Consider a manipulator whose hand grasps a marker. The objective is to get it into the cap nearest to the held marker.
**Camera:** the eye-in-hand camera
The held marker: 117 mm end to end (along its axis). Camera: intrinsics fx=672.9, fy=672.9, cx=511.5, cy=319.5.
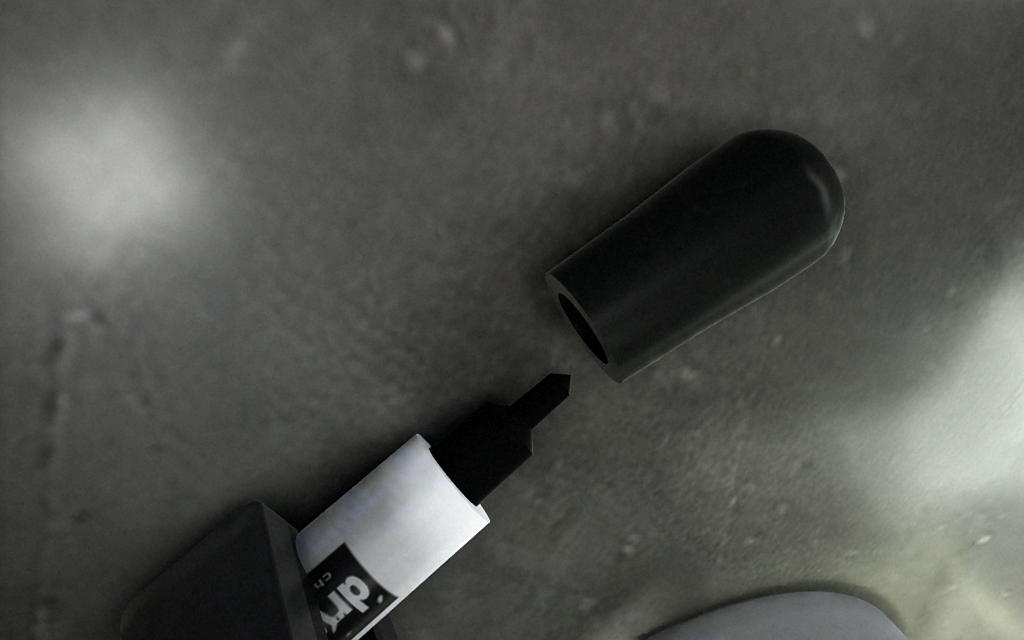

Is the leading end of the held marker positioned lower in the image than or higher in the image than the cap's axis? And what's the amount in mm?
Lower, 4.1 mm

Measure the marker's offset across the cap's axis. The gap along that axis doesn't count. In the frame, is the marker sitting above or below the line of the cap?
Below

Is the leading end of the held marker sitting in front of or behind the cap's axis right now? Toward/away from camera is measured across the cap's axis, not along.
Behind

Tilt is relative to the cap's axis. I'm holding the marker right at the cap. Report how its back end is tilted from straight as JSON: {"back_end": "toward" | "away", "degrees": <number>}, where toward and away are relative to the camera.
{"back_end": "toward", "degrees": 2}

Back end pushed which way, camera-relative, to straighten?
Away from the camera.

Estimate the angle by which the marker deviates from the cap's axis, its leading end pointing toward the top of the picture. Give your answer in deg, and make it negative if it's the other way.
6

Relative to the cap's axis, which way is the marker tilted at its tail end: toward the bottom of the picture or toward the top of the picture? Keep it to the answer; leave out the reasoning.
Down
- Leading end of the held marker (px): [570, 374]
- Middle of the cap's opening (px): [582, 328]
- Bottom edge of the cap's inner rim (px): [607, 364]
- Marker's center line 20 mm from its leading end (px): [458, 472]
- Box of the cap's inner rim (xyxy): [557, 292, 607, 363]
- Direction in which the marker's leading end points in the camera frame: [0.76, -0.64, 0.12]
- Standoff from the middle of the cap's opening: 3.4 mm
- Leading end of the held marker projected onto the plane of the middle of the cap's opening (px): [591, 361]
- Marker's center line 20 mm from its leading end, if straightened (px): [448, 458]
